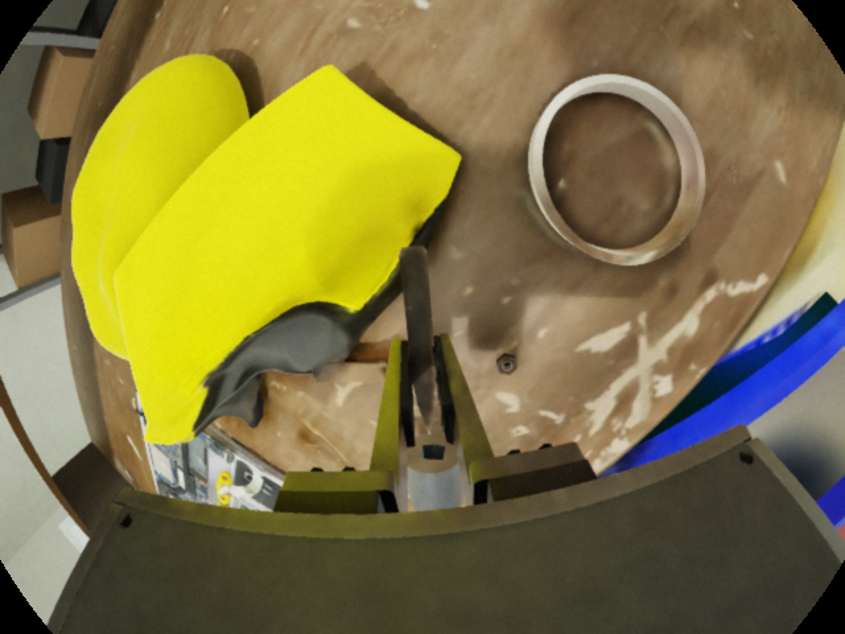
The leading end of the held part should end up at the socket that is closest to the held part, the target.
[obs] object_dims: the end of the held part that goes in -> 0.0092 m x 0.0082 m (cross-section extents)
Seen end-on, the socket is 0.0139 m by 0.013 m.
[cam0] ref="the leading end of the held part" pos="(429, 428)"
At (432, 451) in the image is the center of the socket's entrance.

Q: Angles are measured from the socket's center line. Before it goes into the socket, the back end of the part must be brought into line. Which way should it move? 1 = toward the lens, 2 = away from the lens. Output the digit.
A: 2
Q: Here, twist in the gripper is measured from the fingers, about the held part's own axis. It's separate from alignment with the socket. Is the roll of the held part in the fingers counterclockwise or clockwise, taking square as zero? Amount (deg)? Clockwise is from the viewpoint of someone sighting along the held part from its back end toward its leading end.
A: Unclear from this view: probably between 22 deg clockwise and 8 deg counterclockwise. A closer look or another angle would help.
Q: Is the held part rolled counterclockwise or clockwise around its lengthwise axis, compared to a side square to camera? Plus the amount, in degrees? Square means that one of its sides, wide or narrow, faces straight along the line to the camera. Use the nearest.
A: Can't tell exactly from this view: probably between 7 deg clockwise and 22 deg counterclockwise. A closer look or another angle would help.
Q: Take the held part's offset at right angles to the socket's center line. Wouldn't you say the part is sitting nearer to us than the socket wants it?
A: Yes
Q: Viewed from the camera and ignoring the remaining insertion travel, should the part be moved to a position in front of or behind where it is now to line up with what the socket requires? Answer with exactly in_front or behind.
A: behind
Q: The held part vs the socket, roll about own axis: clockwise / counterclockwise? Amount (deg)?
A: Hard to tell from this view: probably between 3 deg clockwise and 27 deg counterclockwise. I'd look again from closer, or from another side.
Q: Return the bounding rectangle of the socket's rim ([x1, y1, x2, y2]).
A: [419, 444, 445, 459]
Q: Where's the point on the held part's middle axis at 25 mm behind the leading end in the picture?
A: (426, 400)
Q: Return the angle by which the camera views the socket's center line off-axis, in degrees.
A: 46
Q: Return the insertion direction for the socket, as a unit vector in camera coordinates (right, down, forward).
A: [0.08, 0.93, 0.35]
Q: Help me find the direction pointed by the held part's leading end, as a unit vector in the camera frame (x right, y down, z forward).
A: [0.07, 0.80, 0.60]
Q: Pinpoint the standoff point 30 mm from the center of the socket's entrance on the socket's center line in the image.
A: (428, 412)
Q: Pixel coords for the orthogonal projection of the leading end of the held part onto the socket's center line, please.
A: (430, 425)
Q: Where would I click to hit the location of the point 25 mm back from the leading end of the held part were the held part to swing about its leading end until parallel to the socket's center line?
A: (425, 390)
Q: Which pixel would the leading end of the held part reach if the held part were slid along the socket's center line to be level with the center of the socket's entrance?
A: (431, 453)
